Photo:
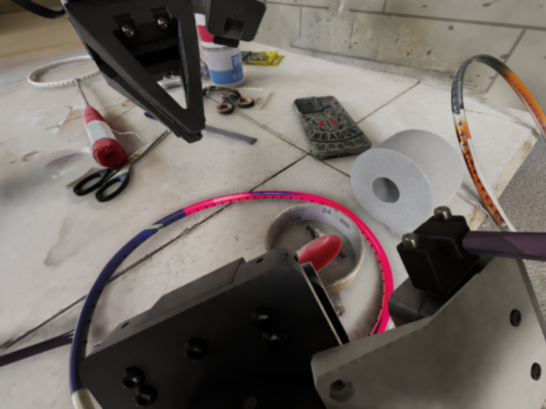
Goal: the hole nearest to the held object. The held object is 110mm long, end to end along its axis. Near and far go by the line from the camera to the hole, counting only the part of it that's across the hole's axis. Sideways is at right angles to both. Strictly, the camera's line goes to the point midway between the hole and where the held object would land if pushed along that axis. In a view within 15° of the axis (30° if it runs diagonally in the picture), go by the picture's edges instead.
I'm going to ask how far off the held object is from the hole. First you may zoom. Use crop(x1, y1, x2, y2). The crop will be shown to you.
crop(290, 140, 440, 290)
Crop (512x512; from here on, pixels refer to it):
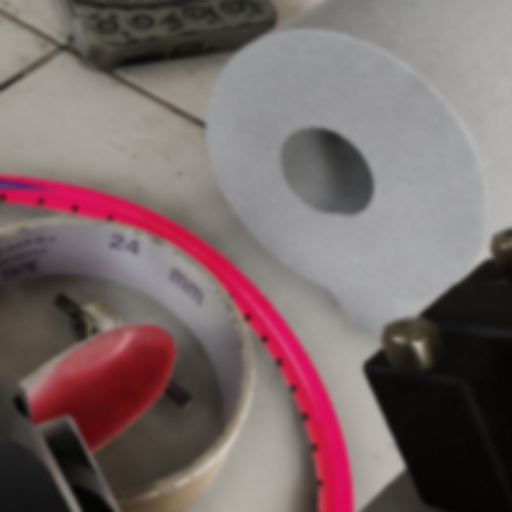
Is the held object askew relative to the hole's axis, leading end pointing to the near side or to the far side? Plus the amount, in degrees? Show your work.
Leading end at (167, 337)
30 mm back along its center line: (64, 410)
If it were straight, that would be at (68, 412)
The difference has a component of 2.7 px to the far side
At about 1.63 px/mm, that's 2.7 / 1.63 = 1.7 mm
Its back end leans asin(1.7 / 30) = 3° that way, so its leading end points to the near side
Answer: Near side, 3 degrees
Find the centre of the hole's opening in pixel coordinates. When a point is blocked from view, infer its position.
(324, 173)
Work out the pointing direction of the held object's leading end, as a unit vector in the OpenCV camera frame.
[0.83, -0.48, 0.29]
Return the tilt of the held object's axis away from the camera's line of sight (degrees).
64 degrees
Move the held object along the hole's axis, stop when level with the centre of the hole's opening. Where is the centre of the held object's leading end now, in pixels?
(344, 204)
